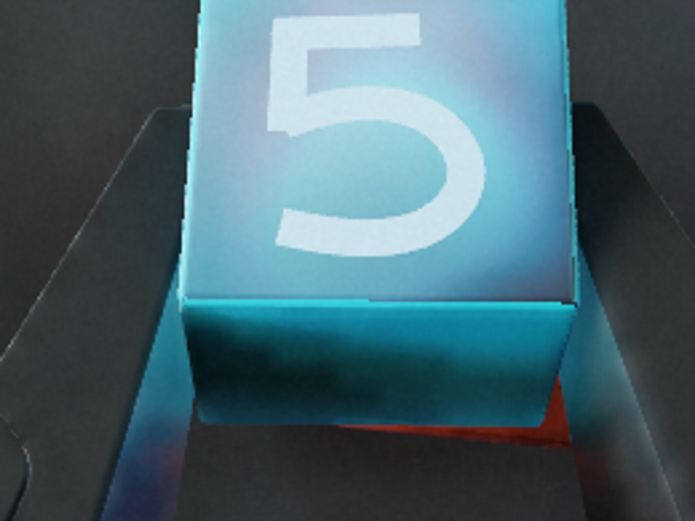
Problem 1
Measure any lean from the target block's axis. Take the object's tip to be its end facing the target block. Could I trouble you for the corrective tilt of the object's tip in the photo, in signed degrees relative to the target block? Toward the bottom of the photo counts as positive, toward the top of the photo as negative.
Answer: -17°
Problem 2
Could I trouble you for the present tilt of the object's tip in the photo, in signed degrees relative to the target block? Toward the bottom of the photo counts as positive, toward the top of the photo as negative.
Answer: +17°
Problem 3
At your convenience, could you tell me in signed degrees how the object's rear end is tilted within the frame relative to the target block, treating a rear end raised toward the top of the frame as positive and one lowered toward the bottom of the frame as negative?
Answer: +17°
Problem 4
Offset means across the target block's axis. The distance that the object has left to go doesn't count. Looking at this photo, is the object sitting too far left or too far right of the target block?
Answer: It's sitting too far left.
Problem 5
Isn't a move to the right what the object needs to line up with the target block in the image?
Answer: Yes
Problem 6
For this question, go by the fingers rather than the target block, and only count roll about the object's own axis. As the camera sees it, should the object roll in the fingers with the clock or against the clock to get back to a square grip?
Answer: against the clock
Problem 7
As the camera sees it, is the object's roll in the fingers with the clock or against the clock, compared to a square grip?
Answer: with the clock
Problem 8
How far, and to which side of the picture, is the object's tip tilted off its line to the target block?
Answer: 3° to the right
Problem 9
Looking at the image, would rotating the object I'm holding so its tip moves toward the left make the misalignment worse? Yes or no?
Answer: No
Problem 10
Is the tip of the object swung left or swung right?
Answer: It's swung right.
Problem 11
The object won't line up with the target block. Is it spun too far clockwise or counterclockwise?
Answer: It's spun 5° too far counterclockwise.
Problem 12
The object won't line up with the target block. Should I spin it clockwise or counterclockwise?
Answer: Spin it 5° clockwise.
